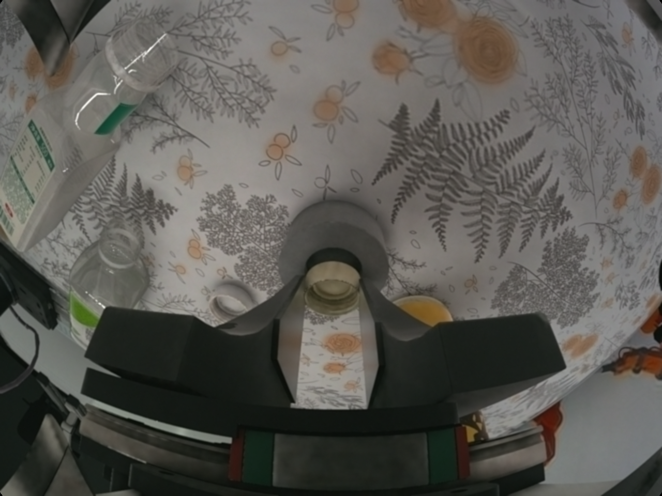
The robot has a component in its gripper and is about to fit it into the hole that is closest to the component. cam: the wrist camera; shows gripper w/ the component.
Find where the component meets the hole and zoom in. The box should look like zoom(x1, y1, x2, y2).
zoom(270, 210, 390, 330)
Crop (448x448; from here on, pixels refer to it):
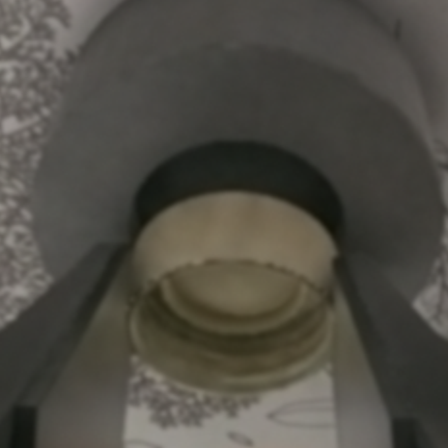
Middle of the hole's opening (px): (236, 232)
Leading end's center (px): (235, 265)
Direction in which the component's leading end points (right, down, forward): [0.03, -0.64, 0.76]

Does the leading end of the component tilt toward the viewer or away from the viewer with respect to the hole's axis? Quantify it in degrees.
8° toward

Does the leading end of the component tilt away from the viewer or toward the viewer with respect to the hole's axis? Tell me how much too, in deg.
8° toward

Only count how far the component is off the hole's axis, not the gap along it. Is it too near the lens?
No
